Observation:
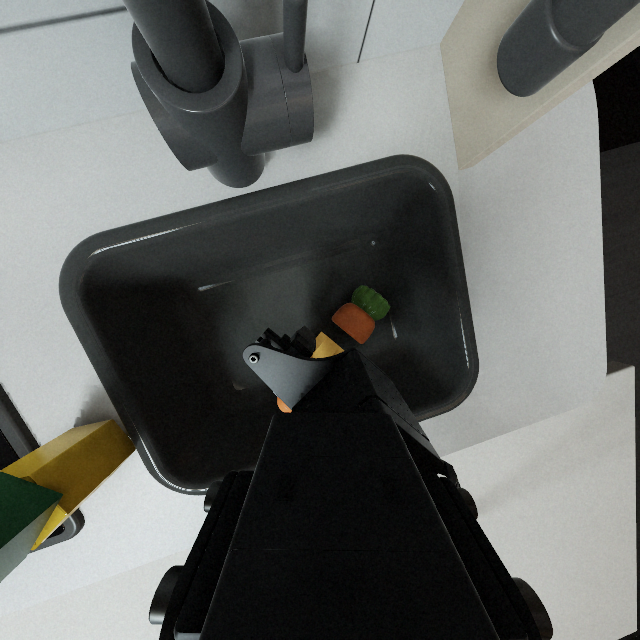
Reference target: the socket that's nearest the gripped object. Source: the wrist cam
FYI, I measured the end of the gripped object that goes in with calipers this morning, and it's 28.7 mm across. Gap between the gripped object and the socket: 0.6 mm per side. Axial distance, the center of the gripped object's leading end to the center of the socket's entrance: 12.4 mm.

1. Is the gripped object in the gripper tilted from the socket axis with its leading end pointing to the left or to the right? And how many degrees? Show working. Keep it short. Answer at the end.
Leading end at [336, 343]
50 mm back along its center line: [296, 392]
If it were straight, that would be at [297, 390]
The difference has a component of 0.1 px to the right
At about 1.25 px/mm, that's 0.1 / 1.25 = 0.1 mm
Its back end leans asin(0.1 / 50) = 0° that way
=> 0°
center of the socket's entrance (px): [346, 332]
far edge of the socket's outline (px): [346, 332]
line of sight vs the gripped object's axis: 90°
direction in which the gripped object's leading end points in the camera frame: [0.64, -0.77, 0.05]
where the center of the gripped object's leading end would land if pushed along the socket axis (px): [345, 331]
